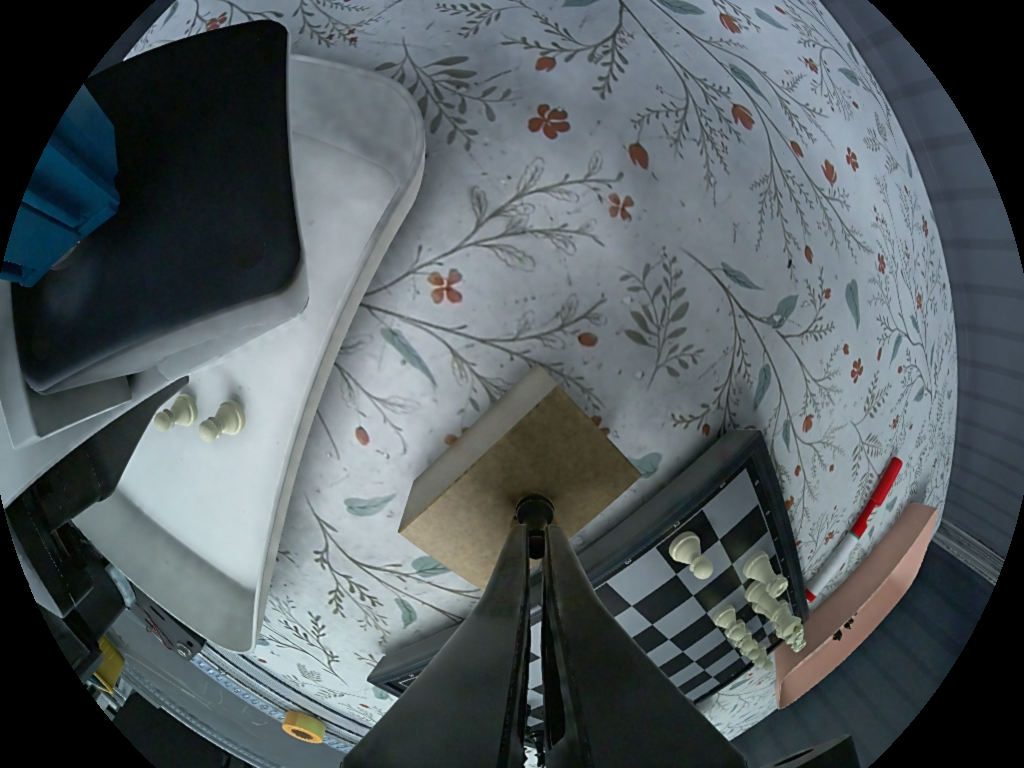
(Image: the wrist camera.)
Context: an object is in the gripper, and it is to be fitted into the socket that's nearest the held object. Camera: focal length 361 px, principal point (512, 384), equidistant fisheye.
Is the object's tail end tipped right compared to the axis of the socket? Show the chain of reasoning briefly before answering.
Leading end at (534, 508)
20 mm back along its center line: (535, 546)
If it were straight, that would be at (545, 546)
The difference has a component of 9.6 px left
At about 3.68 px/mm, that's 9.6 / 3.68 = 2.6 mm
Its tail end leans asin(2.6 / 20) = 7° that way, so its leading end points right
=> No
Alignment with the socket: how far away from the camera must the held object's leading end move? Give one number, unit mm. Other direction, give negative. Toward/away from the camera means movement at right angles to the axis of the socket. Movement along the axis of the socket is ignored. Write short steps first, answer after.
Leading end at (534, 508), socket at (534, 526)
Gap along the axis ≈ 0.8 mm
Pushed straight in, it lands at (534, 507)
Its miss has a component of 18.8 px closer to the camera
Scale that way ≈ 2.44 px/mm
Offset = 18.8 / 2.44 = 7.7 mm
=> +7.7
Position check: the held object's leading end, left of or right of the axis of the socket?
Right
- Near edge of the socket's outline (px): (528, 507)
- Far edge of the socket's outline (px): (539, 544)
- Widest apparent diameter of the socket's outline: 49 px
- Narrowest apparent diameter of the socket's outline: 38 px
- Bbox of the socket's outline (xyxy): [509, 506, 558, 545]
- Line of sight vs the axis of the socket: 37°
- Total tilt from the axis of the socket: 8°
